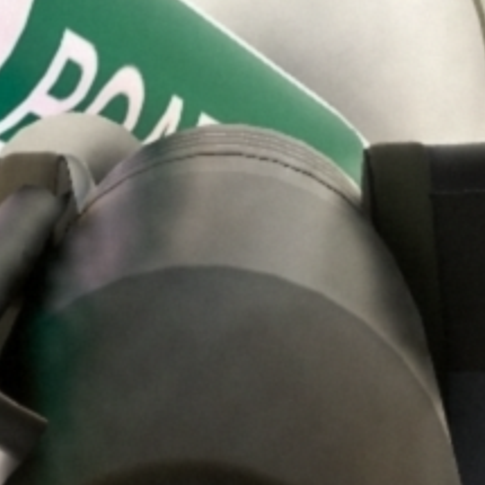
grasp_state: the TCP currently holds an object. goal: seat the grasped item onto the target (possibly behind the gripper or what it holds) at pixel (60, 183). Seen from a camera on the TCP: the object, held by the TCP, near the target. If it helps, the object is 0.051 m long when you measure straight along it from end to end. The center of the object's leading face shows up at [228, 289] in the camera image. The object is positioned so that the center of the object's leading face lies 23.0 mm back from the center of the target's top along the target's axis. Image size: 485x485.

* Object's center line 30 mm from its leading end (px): [208, 447]
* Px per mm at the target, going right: 21.1
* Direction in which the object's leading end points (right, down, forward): [0.08, 0.01, 1.00]
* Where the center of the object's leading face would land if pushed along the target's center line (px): [241, 210]
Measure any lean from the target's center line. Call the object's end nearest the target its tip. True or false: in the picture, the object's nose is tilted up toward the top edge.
False
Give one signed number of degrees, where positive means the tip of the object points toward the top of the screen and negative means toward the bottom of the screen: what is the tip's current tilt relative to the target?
-2
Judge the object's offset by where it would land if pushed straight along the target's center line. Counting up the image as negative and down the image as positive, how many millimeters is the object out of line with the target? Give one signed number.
+1.2 mm
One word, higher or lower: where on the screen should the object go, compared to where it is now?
higher
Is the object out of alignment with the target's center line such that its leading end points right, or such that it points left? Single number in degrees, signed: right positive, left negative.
-1
